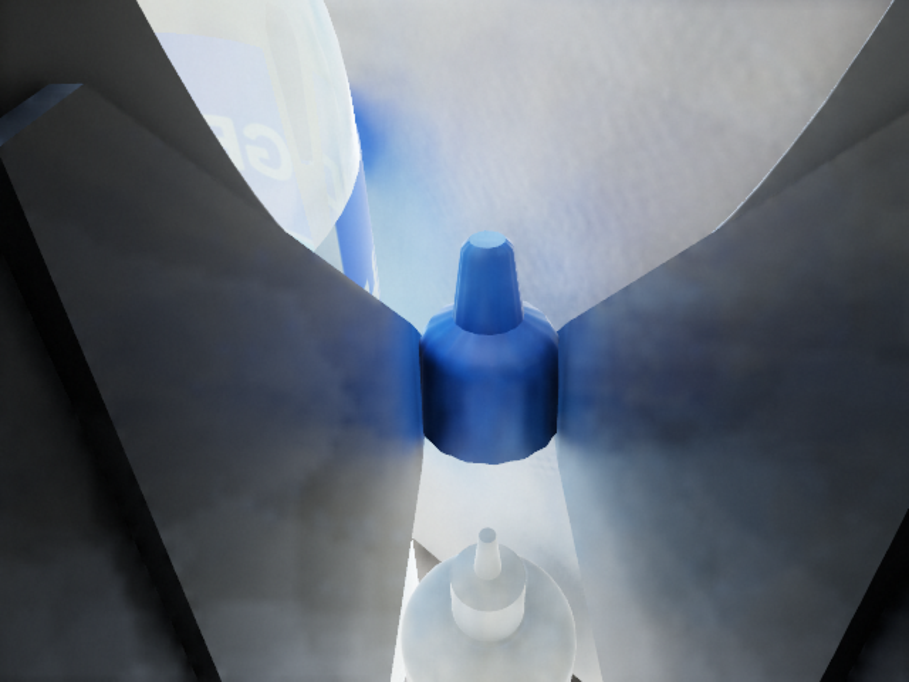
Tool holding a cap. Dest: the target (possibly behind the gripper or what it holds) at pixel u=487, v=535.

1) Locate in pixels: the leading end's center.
(489, 414)

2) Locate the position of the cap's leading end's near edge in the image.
(489, 465)

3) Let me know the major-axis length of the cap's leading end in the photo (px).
142

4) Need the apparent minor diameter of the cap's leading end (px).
93

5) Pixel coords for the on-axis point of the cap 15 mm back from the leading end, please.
(488, 327)

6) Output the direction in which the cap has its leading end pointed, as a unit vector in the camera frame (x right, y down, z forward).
[0.04, 0.81, 0.58]

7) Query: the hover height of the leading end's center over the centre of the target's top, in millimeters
32

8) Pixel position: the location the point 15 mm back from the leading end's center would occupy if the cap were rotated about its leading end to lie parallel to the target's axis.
(489, 339)

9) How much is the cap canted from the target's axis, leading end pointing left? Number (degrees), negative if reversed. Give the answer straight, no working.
-1

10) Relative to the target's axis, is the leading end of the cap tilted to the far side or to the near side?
Near side

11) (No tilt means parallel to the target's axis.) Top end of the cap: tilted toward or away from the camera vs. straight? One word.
away
